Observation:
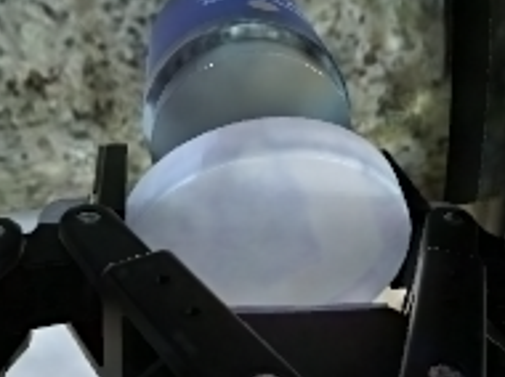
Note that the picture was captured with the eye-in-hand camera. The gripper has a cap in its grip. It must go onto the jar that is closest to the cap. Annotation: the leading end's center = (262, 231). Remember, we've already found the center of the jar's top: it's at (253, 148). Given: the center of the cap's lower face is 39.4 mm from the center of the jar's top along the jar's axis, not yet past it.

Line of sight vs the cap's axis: 47°
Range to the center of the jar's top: 17.9 cm
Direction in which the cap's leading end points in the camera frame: [-0.02, -0.63, 0.77]
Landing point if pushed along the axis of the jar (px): (243, 150)
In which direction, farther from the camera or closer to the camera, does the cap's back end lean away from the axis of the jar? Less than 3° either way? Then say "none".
Farther
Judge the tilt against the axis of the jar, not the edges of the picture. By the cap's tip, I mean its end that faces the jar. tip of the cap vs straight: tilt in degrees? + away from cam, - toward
-10°
